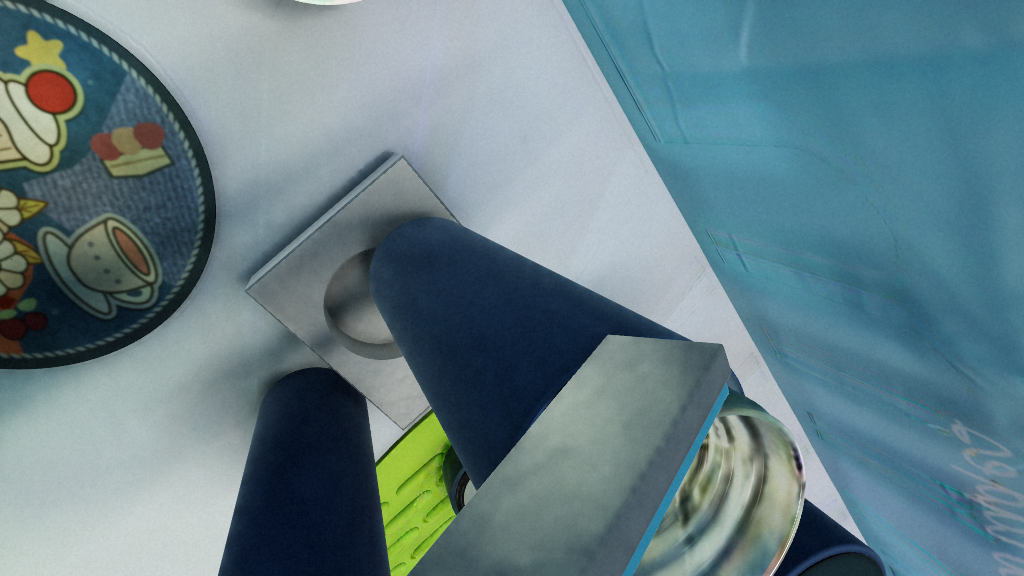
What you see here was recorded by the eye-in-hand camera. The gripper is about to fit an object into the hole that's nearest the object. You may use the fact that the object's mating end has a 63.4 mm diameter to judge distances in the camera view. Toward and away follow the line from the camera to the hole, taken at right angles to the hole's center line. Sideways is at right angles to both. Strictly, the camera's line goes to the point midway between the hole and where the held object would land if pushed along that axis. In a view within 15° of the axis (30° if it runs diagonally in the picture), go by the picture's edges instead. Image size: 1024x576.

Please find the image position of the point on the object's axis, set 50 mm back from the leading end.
[455, 300]

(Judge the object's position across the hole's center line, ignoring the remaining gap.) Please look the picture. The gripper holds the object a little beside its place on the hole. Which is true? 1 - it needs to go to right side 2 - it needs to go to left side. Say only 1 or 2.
2

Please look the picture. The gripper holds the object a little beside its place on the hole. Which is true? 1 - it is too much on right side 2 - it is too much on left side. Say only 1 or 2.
1

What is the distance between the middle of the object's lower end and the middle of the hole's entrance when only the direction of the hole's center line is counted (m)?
0.0167 m

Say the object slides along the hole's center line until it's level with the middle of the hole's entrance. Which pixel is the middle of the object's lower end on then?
[424, 268]

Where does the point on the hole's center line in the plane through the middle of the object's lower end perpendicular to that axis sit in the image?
[389, 314]

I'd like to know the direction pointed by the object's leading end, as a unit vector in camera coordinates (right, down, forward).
[-0.38, -0.25, 0.89]

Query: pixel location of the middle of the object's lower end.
[429, 275]

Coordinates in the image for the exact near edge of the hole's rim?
[359, 252]

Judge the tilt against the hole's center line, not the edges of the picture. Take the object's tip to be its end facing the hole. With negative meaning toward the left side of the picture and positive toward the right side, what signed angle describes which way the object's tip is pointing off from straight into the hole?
-4°

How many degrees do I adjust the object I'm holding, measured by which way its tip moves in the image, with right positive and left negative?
4°

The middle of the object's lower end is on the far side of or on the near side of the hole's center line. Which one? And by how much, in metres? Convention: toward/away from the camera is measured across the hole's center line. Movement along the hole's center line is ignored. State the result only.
Near side, 0.0098 m

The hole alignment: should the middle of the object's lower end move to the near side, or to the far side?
Far side

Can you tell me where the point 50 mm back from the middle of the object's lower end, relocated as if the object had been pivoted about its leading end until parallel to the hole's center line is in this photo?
[448, 302]

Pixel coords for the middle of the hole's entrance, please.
[386, 304]

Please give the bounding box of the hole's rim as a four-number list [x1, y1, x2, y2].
[323, 246, 444, 359]
